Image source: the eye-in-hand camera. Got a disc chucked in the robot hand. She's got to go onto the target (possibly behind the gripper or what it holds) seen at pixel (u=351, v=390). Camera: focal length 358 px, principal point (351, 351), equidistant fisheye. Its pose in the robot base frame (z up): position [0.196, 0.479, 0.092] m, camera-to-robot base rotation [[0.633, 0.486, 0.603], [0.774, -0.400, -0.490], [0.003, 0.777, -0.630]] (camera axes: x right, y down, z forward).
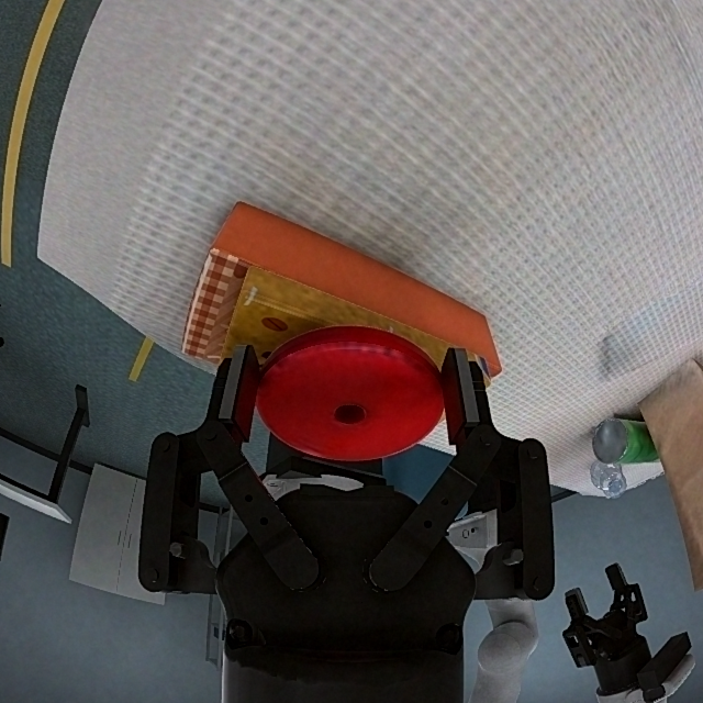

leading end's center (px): (350, 394)
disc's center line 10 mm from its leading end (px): (349, 410)
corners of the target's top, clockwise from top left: (240, 294), (500, 379), (413, 442), (211, 396)
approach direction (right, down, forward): [0.00, -0.78, 0.63]
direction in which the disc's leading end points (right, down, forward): [0.01, -0.67, 0.74]
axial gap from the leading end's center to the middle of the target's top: 0.014 m
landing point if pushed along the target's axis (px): (350, 372)

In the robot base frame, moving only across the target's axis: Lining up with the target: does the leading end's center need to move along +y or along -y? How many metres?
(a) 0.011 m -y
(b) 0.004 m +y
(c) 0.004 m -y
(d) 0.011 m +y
a

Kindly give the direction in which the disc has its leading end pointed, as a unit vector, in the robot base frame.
[0.13, -0.08, -0.99]

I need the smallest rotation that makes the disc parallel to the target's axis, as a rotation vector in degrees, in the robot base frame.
[5, 7, 0]

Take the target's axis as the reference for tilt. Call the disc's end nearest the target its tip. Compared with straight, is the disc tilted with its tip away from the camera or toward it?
It's tilted with its tip away from the camera.

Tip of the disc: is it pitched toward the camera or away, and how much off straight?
Away, 9°

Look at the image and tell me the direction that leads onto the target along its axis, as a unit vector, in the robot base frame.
[0.00, 0.00, -1.00]

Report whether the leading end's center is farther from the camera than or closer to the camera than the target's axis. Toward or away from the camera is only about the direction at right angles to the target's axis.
closer

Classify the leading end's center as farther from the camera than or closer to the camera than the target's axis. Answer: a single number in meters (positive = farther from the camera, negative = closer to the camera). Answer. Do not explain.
-0.018

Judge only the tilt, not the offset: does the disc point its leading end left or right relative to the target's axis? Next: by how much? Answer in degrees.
right, 1 deg
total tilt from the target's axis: 9 deg
